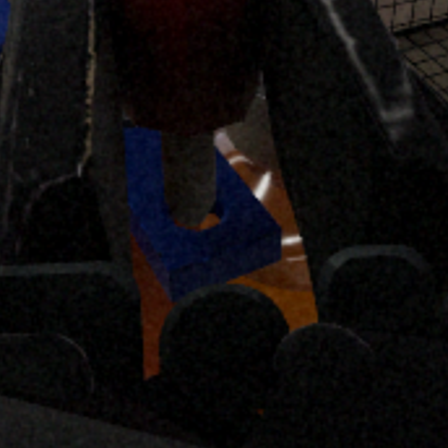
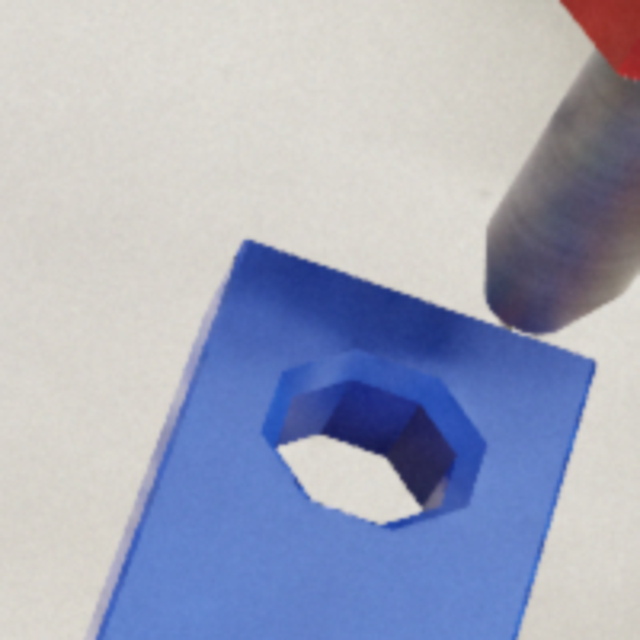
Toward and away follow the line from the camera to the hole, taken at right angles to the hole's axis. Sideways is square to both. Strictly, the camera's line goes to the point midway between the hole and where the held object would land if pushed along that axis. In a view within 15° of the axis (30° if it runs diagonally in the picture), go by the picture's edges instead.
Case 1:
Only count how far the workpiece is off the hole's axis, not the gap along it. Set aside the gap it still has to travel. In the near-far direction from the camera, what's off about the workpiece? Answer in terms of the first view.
It's too near the camera.
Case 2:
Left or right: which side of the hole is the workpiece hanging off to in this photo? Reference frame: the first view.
left
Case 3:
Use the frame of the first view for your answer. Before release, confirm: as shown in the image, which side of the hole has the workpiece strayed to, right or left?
Left
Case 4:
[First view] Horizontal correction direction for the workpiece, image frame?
right
